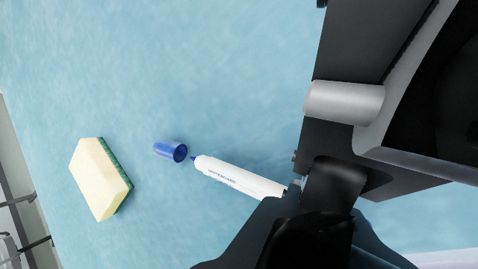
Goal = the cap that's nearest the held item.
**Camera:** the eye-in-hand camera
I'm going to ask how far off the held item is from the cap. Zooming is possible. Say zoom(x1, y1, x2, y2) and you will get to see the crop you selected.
zoom(130, 100, 230, 200)
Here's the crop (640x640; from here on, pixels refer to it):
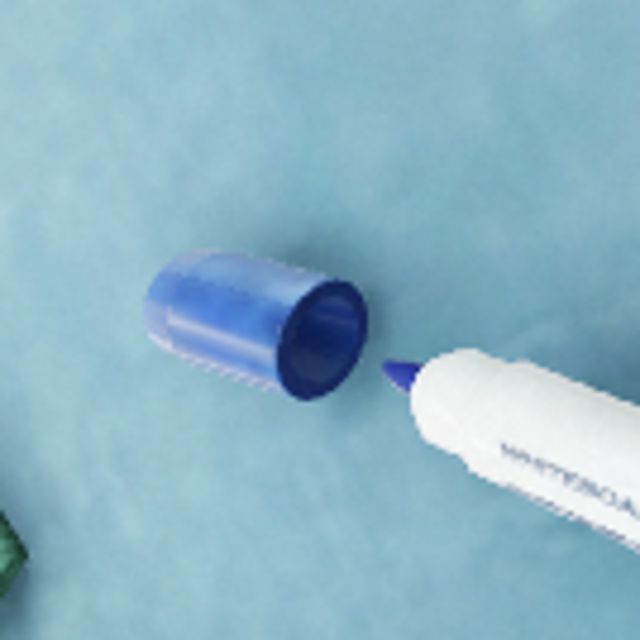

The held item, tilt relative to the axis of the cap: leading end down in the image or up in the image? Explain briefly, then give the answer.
Leading end at [386, 366]
30 mm back along its center line: [563, 443]
If it were straight, that would be at [573, 422]
The difference has a component of 22.9 px down in the image
At about 8.05 px/mm, that's 22.9 / 8.05 = 2.8 mm
Its rear end leans asin(2.8 / 30) = 5° that way, so its leading end points up in the image
=> up

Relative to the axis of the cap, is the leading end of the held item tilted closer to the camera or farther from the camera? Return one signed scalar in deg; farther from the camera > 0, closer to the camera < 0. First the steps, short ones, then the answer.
If it were straight, the held item would be seen about 54° from end-on
It's seen about 53° from end-on
Its rear end leans 54 - 53 = 1° closer to the camera, so its leading end points farther from the camera
=> 1

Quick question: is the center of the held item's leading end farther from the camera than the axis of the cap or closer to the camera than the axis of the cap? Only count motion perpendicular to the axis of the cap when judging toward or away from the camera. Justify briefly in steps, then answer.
Leading end at [386, 366], cap at [325, 340]
Gap along the axis ≈ 17.4 mm
Pushed straight in, it lands at [291, 338]
Its miss has a component of 32.5 px closer to the camera
Scale that way ≈ 4.58 px/mm
Offset = 32.5 / 4.58 = 7.1 mm
=> closer
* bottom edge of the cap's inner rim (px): [309, 383]
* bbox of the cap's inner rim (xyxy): [291, 296, 357, 384]
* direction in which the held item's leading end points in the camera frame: [-0.88, -0.27, 0.39]
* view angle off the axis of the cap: 50 deg
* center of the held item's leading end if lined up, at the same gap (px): [417, 367]
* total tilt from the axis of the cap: 6 deg
